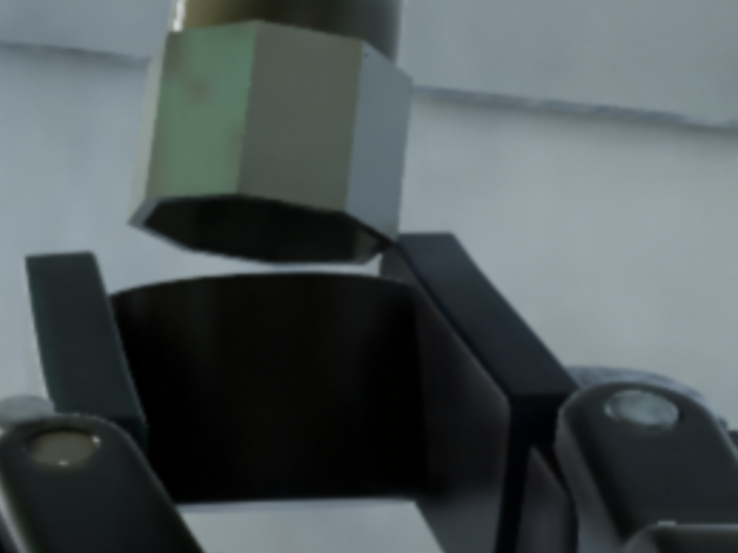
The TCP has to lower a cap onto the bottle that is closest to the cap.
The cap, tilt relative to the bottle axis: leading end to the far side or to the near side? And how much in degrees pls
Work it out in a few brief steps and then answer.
If it were straight, the cap would be seen about 78° from end-on
It's seen about 82° from end-on
Its rear end leans 82 - 78 = 4° to the far side, so its leading end points to the near side
=> near side, 4°
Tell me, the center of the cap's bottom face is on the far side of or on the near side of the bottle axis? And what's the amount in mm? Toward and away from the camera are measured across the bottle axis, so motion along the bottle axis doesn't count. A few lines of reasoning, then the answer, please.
Leading end at x=252, y=296, bottle at x=258, y=234
Gap along the axis ≈ 5.3 mm
Pushed straight on, it lands at x=258, y=243
Its miss has a component of 9.0 px to the far side
Scale that way ≈ 2.57 px/mm
Offset = 9.0 / 2.57 = 3.5 mm
=> far side, 3.5 mm
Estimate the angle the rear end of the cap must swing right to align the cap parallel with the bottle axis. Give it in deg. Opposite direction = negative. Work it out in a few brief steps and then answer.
Leading end at x=252, y=296
20 mm back along its center line: x=264, y=507
If it were straight, that would be at x=229, y=505
The difference has a component of 35.3 px right
At about 10.81 px/mm, that's 35.3 / 10.81 = 3.3 mm
Its rear end leans asin(3.3 / 20) = 9° that way, so its leading end points left
=> -9
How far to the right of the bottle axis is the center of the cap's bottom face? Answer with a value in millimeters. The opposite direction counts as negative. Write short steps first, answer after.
Leading end at x=252, y=296, bottle at x=258, y=234
Gap along the axis ≈ 5.3 mm
Pushed straight on, it lands at x=258, y=243
Its miss has a component of 1.1 px right
Scale that way ≈ 10.55 px/mm
Offset = 1.1 / 10.55 = 0.1 mm
=> 0.1
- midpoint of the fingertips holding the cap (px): x=232, y=337
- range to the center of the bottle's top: 16.4 cm
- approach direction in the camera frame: [0.13, -0.96, 0.23]
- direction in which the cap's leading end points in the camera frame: [-0.04, -0.98, 0.18]
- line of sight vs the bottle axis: 76°
